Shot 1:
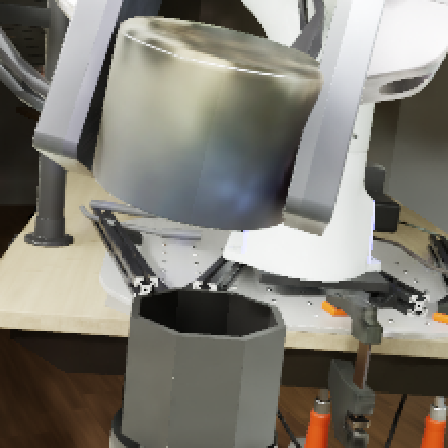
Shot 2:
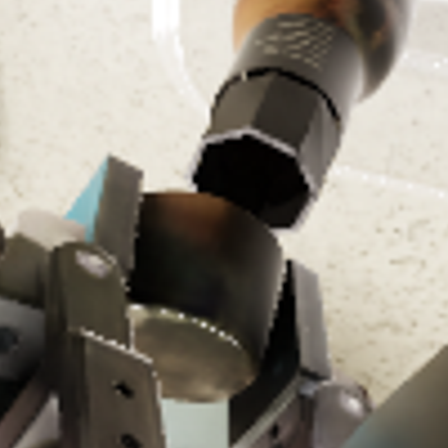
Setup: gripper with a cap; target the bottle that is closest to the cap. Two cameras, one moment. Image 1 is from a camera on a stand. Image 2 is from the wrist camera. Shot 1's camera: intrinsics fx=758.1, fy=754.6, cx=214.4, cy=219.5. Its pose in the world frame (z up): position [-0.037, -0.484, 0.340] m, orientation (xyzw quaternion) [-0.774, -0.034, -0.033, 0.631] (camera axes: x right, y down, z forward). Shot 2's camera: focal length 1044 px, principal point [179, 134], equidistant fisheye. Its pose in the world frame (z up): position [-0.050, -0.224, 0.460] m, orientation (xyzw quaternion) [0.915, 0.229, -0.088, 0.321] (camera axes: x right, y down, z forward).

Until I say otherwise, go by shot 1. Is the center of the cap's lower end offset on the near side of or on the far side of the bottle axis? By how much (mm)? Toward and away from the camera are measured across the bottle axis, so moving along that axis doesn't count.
1.2 mm to the near side
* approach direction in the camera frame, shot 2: [0.31, -0.55, 0.78]
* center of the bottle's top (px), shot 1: [207, 311]
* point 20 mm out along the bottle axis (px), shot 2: [223, 248]
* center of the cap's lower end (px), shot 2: [198, 246]

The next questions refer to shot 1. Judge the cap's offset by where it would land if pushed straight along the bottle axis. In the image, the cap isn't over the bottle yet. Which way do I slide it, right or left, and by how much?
Right, 4.3 mm

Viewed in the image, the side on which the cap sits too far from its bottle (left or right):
Left

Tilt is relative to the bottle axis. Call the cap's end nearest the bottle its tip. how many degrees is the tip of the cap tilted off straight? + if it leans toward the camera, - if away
-11.1°

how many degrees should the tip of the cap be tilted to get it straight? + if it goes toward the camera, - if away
+11.1°

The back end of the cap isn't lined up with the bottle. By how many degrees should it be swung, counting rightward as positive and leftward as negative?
-6.6°

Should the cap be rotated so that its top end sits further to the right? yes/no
no
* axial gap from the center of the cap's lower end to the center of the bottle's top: 21.5 mm
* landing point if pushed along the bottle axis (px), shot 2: [229, 180]
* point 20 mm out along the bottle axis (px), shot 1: [218, 198]
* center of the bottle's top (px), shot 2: [250, 186]
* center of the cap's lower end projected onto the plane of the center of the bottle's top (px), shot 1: [182, 310]
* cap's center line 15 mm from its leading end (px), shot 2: [176, 312]
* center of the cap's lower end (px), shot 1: [193, 189]

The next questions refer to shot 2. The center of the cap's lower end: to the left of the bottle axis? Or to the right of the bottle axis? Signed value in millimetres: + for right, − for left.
-4.4

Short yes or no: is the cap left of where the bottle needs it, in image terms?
Yes
